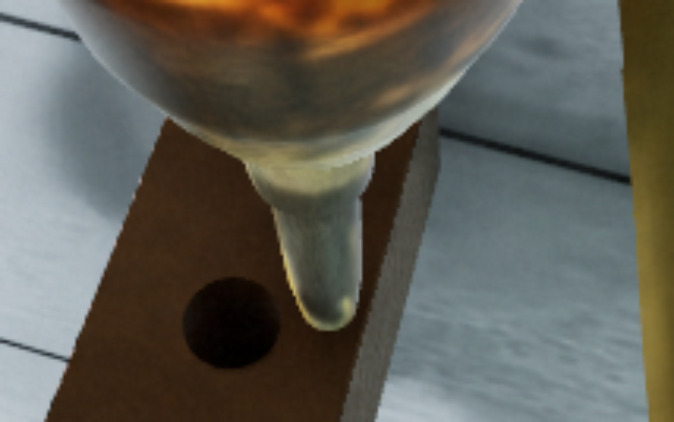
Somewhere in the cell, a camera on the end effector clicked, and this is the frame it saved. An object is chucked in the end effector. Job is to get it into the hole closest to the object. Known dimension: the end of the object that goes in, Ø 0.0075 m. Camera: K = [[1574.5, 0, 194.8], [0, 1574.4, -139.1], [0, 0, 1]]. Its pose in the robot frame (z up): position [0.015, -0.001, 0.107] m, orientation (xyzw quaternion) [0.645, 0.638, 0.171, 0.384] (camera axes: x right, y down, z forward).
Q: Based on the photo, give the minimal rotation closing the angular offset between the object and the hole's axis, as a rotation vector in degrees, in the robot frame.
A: [0, -4, 1]

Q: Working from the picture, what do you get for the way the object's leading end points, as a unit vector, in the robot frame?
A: [1.00, -0.01, -0.07]

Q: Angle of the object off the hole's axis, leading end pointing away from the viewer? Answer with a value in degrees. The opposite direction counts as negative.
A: 4

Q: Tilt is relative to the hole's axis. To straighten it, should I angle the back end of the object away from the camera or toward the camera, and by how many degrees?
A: Away from the camera, 4 degrees

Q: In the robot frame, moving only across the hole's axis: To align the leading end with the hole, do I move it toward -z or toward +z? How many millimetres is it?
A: +z, 3.3 mm

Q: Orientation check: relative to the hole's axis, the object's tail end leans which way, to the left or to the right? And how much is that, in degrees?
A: Left, 1°
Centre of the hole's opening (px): (231, 322)
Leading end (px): (329, 307)
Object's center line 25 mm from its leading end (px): (310, 186)
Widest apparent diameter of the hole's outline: 99 px
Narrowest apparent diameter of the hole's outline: 90 px
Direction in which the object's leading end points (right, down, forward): [0.13, 0.64, 0.76]
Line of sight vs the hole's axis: 29°
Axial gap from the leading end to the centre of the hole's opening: 0.7 mm
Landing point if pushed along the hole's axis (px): (329, 310)
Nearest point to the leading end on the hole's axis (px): (230, 318)
